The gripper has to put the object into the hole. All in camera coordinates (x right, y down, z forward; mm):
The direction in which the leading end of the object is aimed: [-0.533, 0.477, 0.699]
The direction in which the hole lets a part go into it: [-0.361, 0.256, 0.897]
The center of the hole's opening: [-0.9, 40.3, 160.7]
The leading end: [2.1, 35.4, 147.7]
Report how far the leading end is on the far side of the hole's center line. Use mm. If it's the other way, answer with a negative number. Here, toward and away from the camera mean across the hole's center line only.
-2.0

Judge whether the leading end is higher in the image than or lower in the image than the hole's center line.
higher

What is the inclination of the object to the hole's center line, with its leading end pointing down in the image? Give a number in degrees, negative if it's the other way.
+14

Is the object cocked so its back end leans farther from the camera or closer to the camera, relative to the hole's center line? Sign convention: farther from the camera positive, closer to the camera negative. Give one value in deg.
+14
